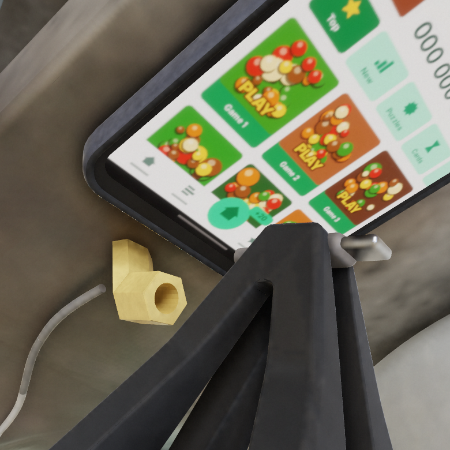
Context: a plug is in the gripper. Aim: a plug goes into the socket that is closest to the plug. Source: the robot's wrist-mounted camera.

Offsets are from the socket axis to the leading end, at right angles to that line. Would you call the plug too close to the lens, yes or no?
No
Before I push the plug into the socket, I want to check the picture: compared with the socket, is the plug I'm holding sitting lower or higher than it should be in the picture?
higher
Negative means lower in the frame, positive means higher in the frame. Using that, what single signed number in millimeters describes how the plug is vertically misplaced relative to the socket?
+9.6 mm
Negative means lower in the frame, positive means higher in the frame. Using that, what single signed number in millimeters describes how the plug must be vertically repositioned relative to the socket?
-9.6 mm
